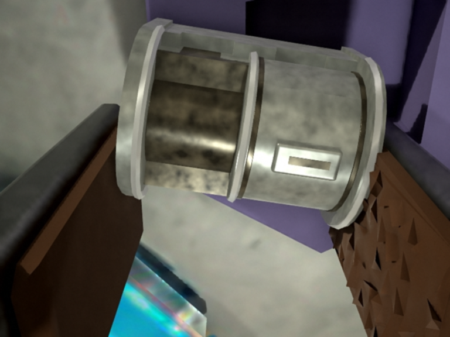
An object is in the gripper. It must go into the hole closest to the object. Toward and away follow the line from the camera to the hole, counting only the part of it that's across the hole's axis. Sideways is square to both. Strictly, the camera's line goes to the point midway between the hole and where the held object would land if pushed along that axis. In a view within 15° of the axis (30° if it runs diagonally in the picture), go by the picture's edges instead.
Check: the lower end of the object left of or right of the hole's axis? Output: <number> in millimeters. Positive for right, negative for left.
-19.6
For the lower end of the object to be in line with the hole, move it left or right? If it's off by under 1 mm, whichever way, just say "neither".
right
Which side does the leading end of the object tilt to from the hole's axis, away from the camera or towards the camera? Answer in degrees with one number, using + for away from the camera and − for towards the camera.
3
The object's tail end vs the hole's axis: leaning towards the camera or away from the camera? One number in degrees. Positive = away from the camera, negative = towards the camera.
-3
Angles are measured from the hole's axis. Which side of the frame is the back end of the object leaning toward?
Right
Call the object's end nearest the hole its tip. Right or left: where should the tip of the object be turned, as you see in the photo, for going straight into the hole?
right
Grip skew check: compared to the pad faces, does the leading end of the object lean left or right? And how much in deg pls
0°
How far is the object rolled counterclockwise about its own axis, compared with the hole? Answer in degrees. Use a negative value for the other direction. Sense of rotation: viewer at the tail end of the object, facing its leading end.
-9
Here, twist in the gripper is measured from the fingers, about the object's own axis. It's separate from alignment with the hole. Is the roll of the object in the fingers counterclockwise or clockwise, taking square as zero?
clockwise
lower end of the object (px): (242, 105)
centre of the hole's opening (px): (338, 76)
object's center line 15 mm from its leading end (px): (244, 127)
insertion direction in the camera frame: [0.03, -0.44, 0.90]
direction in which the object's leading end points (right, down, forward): [0.01, -0.37, 0.93]
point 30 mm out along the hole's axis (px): (377, 130)
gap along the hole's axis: 5.1 mm
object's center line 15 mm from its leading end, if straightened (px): (242, 133)
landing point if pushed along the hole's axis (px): (242, 97)
